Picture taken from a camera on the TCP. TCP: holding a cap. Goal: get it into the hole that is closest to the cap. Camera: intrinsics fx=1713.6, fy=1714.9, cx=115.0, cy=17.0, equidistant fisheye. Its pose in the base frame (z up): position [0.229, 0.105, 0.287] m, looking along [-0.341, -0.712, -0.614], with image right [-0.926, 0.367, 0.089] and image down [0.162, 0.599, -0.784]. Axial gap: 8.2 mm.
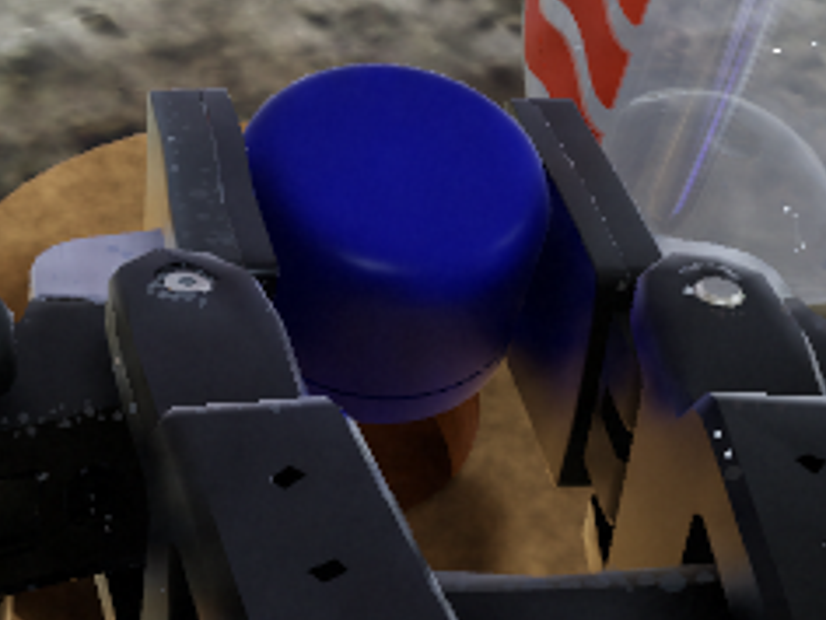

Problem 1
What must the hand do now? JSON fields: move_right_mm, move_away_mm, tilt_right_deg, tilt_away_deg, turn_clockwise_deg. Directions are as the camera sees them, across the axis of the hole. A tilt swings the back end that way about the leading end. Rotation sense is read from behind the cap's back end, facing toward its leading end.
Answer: {"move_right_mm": -2.8, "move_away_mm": -4.4, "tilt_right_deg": 1, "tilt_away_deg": 3, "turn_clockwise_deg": 0}
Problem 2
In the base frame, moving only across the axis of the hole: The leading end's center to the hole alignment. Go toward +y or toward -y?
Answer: +y
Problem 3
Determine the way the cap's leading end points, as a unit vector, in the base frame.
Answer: [-0.05, -0.03, -1.00]
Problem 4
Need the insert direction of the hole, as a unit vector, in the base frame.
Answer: [0.00, 0.00, -1.00]
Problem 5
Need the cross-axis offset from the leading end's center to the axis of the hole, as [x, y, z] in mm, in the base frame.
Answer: [5.0, 1.7, 0.0]
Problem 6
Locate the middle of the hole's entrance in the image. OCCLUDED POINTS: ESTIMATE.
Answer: [312, 383]
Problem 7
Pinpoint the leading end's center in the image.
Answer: [364, 304]
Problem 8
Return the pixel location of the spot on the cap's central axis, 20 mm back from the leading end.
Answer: [399, 159]
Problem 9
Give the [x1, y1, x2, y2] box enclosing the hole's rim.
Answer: [140, 259, 480, 523]
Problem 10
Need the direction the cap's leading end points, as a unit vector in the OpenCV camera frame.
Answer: [-0.06, 0.76, 0.65]
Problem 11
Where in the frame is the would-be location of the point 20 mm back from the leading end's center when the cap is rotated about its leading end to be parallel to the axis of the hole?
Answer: [405, 153]
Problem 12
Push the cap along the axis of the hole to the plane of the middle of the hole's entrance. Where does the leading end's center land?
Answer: [348, 359]
